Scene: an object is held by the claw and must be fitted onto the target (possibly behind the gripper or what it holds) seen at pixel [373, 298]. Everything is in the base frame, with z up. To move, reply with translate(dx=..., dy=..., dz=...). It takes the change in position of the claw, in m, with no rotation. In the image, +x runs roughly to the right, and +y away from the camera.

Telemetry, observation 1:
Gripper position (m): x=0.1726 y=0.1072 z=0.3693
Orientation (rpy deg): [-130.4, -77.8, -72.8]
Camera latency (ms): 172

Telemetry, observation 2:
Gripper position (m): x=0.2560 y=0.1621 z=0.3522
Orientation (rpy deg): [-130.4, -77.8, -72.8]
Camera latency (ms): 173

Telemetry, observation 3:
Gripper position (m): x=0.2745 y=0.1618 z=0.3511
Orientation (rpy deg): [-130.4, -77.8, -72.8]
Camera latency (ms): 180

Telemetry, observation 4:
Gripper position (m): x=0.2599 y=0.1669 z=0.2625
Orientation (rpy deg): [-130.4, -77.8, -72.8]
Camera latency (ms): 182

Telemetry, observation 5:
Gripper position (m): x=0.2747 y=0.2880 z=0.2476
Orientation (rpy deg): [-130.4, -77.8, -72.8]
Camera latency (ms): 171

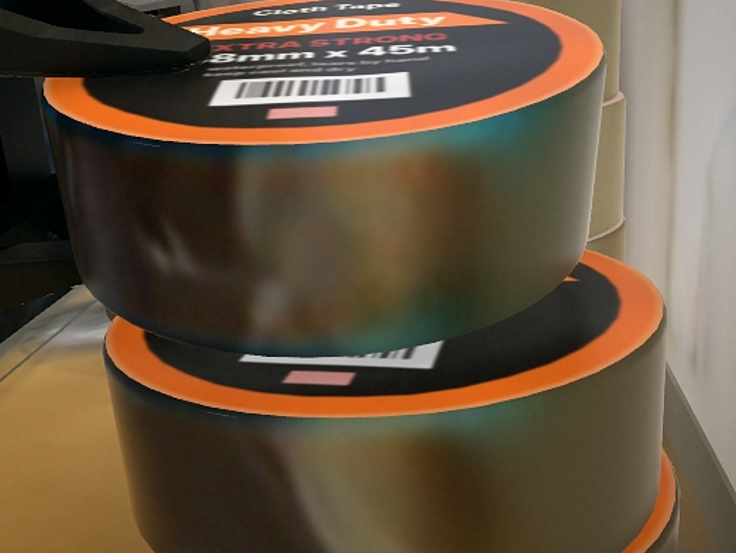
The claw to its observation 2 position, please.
translate(dx=-0.0187, dy=-0.1259, dz=0.1046)
